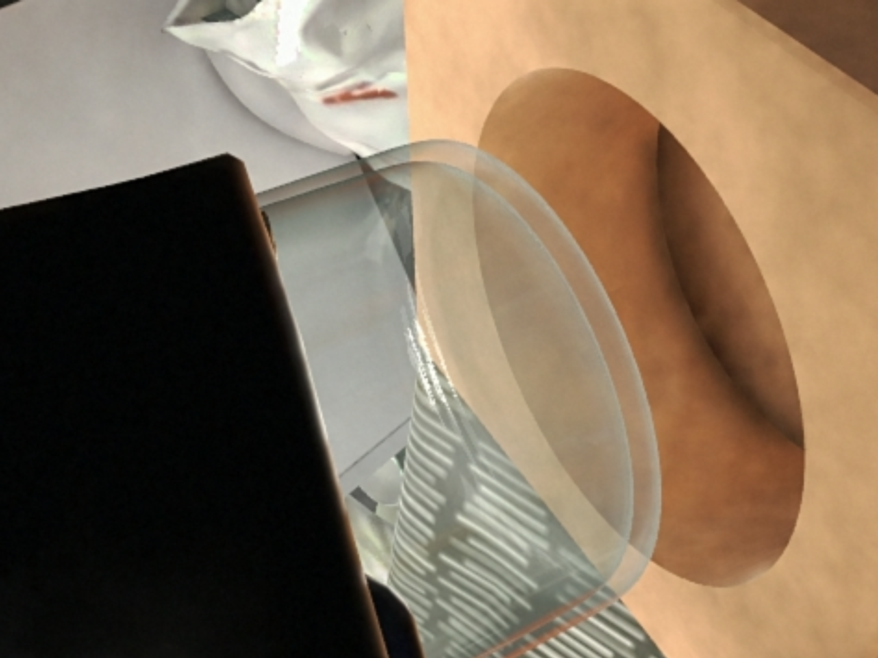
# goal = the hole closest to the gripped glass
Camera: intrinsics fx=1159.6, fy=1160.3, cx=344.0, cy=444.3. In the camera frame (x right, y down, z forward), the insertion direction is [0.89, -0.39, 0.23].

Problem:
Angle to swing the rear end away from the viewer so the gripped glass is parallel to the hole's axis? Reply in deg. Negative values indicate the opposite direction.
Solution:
0
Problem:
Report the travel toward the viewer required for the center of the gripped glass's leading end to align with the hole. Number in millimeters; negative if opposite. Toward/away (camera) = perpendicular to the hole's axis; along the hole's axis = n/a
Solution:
10.7
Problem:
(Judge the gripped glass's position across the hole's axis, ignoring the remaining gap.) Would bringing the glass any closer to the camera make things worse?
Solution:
No
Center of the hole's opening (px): [610, 339]
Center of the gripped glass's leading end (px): [528, 366]
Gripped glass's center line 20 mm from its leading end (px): [414, 415]
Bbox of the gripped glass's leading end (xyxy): [420, 144, 669, 575]
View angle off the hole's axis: 63°
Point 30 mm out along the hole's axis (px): [432, 417]
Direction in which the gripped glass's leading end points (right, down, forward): [0.89, -0.38, 0.23]
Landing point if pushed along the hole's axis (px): [578, 344]
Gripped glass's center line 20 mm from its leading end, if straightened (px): [414, 416]
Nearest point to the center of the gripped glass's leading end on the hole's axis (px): [558, 361]
